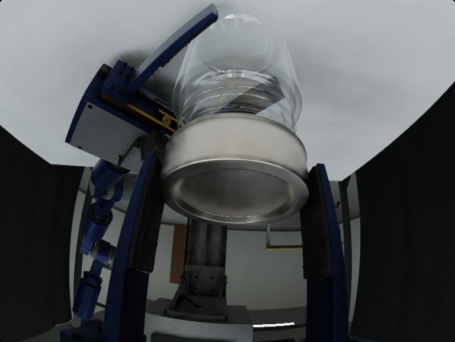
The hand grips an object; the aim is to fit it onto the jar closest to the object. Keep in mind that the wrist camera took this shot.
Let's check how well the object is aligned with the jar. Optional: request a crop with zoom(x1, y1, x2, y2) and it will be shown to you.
zoom(120, 40, 360, 280)
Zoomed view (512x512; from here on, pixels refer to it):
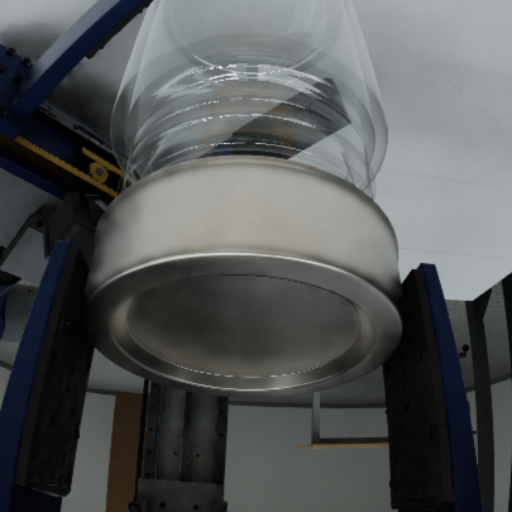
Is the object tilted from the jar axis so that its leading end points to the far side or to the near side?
Far side
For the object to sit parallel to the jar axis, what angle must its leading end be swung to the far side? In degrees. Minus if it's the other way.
-10
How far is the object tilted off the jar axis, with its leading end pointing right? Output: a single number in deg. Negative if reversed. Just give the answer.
0
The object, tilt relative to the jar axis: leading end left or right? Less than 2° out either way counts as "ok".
ok
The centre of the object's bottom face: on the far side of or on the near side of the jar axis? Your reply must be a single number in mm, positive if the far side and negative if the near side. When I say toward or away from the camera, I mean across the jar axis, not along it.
6.1
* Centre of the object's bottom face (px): (245, 272)
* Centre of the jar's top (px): (245, 227)
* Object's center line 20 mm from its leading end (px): (242, 348)
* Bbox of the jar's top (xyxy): [120, 140, 373, 278]
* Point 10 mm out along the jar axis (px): (244, 264)
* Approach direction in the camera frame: [0.05, -0.92, 0.39]
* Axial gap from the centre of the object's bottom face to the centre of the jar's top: 9.1 mm
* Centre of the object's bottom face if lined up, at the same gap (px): (244, 261)
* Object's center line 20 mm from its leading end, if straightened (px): (241, 353)
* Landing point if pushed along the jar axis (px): (246, 239)
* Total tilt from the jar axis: 10°
